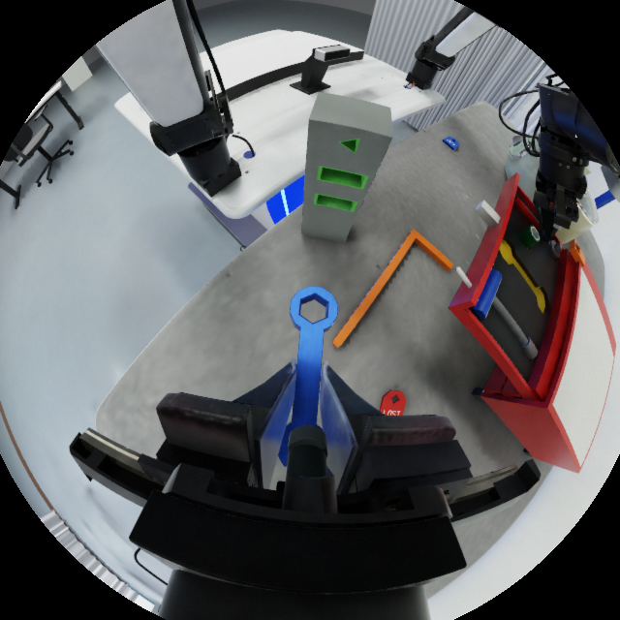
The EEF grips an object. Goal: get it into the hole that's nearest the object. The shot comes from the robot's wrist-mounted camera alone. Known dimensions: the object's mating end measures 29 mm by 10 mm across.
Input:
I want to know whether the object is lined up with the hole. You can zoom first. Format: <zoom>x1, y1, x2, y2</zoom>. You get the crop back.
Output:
<zoom>150, 150, 490, 490</zoom>
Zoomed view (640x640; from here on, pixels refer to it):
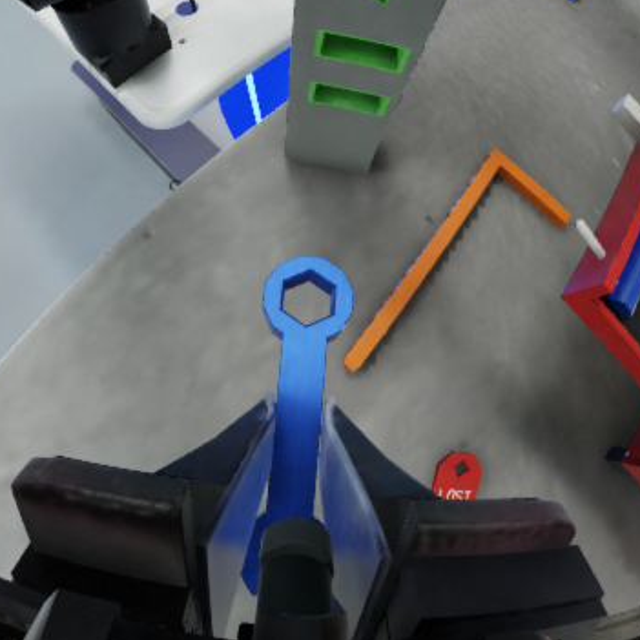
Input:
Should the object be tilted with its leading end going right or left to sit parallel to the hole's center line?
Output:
right
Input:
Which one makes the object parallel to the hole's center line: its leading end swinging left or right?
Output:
right
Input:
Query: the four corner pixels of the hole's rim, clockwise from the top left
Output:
[323, 32], [404, 49], [396, 71], [319, 55]
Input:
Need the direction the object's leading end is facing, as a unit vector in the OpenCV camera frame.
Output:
[0.09, -0.94, 0.33]
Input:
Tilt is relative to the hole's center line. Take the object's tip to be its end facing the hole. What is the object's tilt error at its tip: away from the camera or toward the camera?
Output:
The tip is off by 9° away from the camera.
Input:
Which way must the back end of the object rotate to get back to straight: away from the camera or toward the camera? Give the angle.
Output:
Away from the camera, 9°
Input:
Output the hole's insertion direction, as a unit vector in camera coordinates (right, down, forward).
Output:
[0.17, -0.97, 0.17]
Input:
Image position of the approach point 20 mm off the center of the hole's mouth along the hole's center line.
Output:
[356, 86]
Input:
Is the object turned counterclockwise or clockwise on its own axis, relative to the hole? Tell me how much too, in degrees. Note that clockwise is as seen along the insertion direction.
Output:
2° counterclockwise
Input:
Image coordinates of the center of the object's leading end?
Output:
[310, 262]
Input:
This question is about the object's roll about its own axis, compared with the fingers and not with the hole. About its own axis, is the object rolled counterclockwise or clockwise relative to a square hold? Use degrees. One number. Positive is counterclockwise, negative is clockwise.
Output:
-1
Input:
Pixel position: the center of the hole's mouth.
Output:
[361, 51]
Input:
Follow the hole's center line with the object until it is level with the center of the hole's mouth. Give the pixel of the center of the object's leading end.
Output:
[347, 49]
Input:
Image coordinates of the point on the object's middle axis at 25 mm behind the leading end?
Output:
[304, 332]
